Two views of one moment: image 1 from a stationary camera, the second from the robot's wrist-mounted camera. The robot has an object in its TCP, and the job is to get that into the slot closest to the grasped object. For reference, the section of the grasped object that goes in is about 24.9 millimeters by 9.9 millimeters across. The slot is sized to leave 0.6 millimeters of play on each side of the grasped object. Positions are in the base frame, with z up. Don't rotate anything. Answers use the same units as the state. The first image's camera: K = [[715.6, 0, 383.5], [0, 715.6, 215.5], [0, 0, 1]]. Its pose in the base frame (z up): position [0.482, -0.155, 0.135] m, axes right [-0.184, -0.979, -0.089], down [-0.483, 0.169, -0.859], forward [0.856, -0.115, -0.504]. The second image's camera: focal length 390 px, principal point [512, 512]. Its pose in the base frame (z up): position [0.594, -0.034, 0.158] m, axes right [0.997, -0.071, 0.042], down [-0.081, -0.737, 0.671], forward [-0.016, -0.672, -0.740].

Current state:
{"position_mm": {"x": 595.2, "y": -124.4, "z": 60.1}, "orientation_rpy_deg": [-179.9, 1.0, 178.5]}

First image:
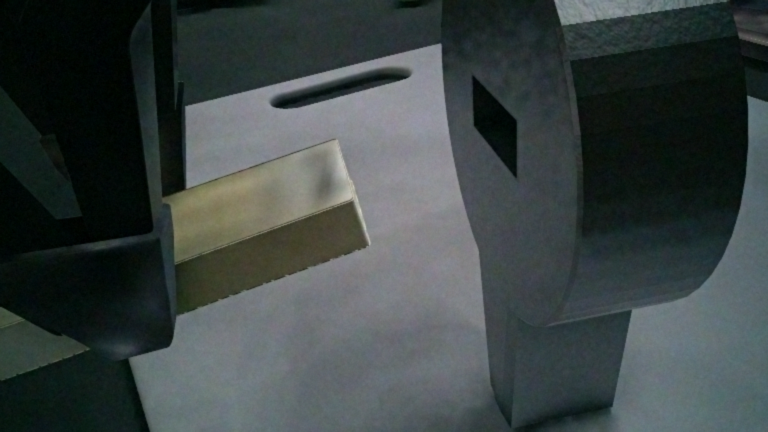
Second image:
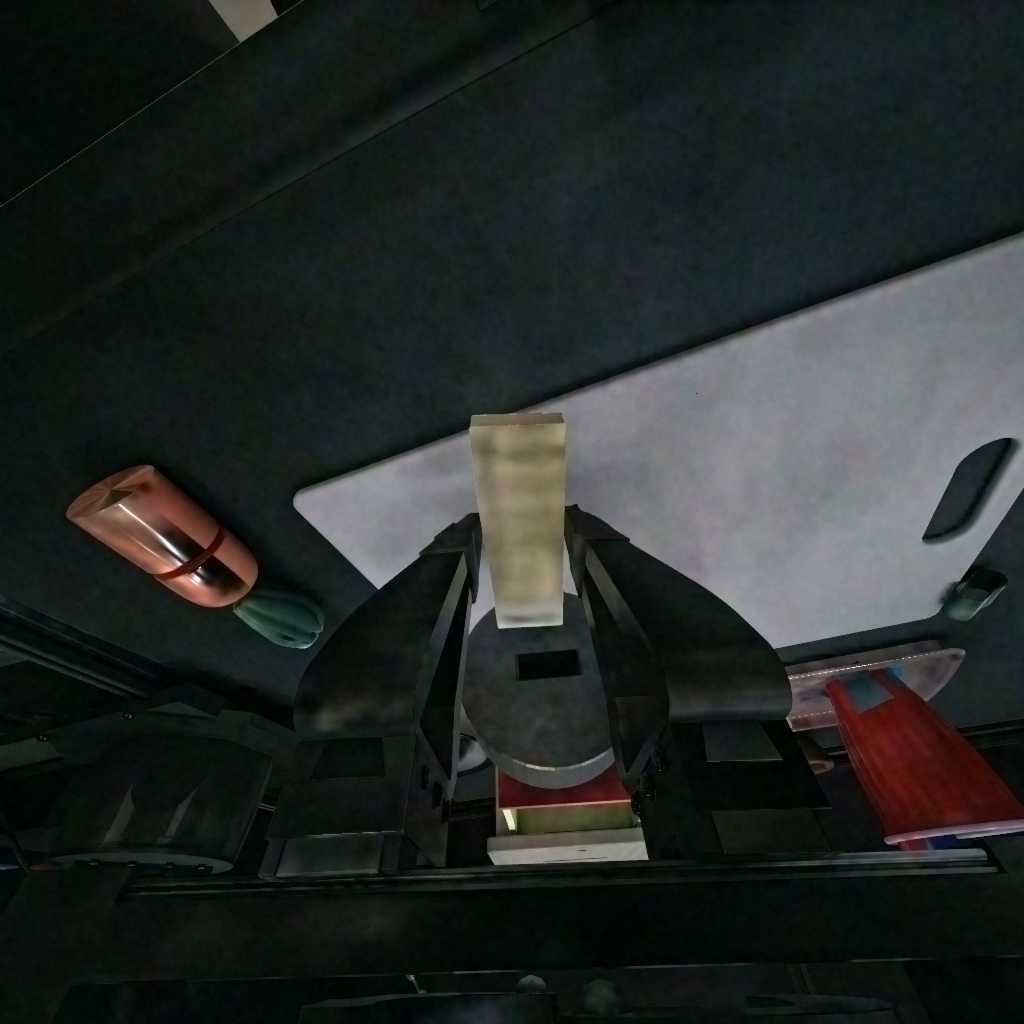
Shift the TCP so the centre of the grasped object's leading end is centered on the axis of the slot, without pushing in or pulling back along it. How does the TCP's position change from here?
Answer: {"x": 6.3, "y": 0.0, "z": 5.4}
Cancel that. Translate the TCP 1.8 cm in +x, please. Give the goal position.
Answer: {"x": 613.2, "y": -124.4, "z": 60.1}
